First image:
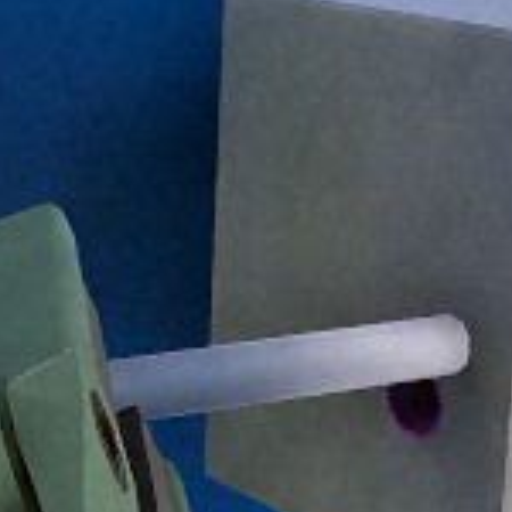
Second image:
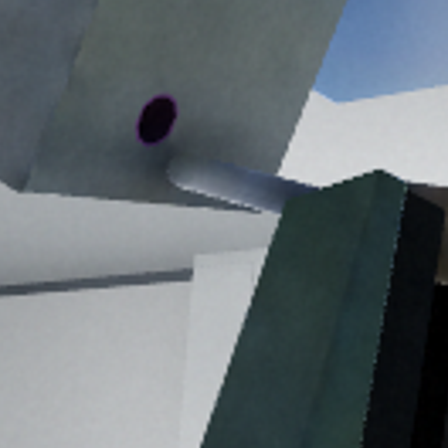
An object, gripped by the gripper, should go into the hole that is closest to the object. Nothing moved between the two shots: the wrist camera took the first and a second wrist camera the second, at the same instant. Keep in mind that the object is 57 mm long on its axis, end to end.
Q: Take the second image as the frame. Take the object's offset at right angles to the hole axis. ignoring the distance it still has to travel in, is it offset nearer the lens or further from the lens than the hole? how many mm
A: further from the lens, 9 mm

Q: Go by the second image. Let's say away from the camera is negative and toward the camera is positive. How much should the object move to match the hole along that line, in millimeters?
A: +9 mm

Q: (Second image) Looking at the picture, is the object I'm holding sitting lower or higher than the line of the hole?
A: lower

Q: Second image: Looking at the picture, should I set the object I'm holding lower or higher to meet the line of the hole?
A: higher

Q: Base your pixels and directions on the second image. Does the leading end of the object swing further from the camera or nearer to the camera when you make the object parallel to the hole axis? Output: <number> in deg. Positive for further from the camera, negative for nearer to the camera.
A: -5

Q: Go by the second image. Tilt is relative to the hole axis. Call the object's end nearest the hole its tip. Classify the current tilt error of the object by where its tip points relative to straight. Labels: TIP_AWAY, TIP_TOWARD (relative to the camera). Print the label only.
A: TIP_AWAY

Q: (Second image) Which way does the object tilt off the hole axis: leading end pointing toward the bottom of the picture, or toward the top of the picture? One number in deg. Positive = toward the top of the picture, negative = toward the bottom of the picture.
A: -11

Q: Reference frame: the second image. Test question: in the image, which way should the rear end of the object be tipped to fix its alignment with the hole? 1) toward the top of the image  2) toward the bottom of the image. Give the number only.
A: 2
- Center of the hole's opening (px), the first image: x=413, y=398
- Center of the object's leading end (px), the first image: x=459, y=343
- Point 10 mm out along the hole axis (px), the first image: x=338, y=411
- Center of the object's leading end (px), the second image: x=177, y=168
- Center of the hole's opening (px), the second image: x=157, y=120
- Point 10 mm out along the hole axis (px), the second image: x=201, y=141
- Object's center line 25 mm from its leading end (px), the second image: x=295, y=194
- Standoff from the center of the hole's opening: 0.001 m
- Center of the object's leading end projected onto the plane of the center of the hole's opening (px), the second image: x=173, y=166
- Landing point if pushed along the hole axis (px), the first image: x=466, y=342
